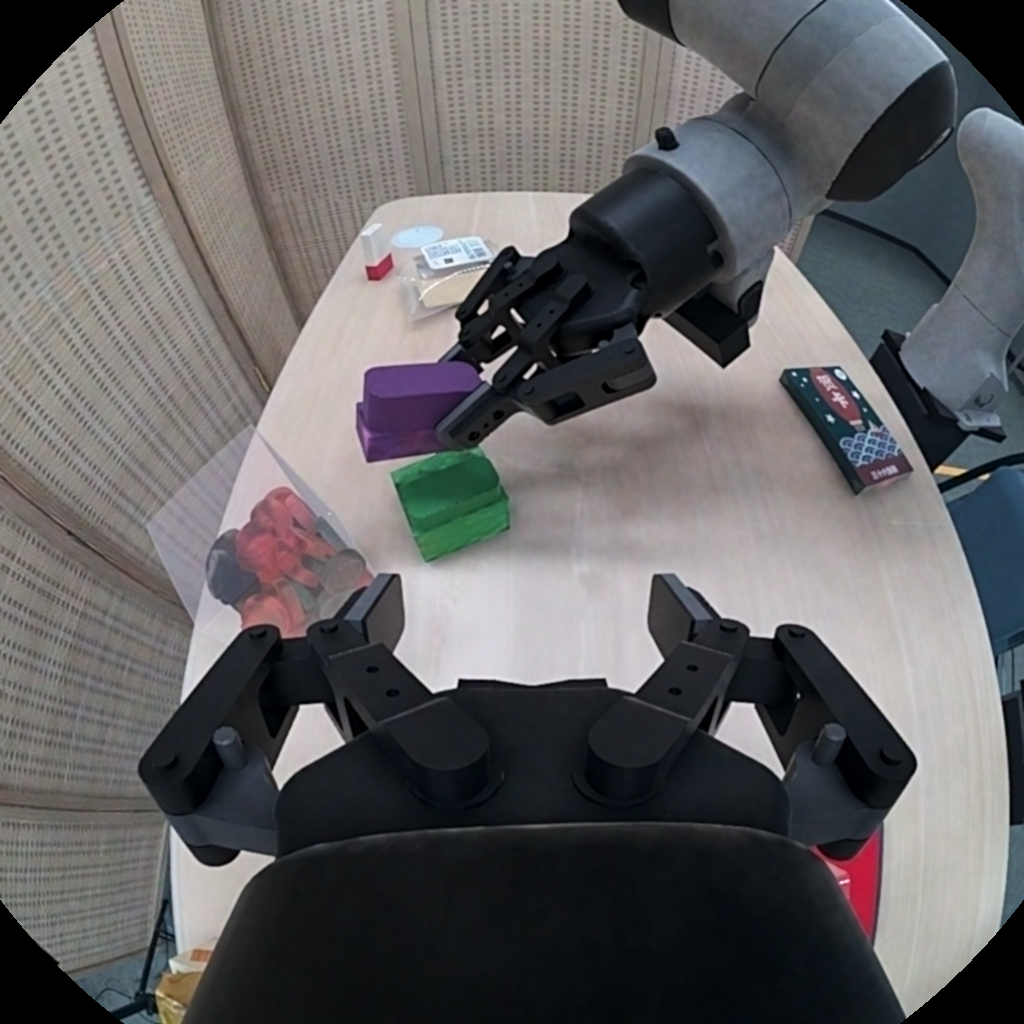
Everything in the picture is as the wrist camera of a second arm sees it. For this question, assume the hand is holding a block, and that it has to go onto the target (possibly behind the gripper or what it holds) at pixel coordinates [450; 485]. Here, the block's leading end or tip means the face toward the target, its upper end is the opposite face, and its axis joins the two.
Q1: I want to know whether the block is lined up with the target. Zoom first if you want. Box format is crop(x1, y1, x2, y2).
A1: crop(310, 330, 550, 570)
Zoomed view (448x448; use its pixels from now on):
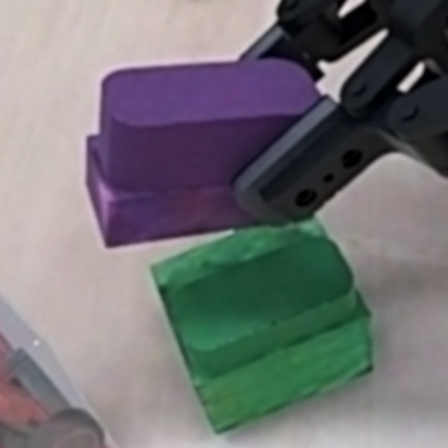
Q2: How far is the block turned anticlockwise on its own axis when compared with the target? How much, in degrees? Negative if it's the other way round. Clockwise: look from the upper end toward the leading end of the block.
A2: 0
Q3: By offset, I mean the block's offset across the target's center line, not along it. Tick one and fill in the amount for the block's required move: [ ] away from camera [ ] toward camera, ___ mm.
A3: Toward camera, 15.1 mm
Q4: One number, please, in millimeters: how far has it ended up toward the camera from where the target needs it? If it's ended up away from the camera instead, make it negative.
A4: -15.1 mm
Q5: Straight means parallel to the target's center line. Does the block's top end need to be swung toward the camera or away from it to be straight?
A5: The top end needs to be swung toward the camera.
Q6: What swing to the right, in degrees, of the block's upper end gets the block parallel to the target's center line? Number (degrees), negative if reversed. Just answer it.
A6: -18
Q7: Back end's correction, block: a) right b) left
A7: b
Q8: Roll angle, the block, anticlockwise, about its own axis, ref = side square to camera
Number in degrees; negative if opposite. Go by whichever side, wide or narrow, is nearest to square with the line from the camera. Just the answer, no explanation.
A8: 22
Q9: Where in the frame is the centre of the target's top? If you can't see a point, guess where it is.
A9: x=261, y=290
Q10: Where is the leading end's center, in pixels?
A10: x=198, y=200
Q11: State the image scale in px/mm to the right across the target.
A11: 3.1
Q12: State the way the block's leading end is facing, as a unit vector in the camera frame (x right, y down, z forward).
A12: [-0.25, 0.65, 0.72]
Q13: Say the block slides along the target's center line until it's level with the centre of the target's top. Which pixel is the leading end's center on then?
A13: x=216, y=262
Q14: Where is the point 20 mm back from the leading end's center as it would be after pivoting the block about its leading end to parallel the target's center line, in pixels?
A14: x=185, y=154
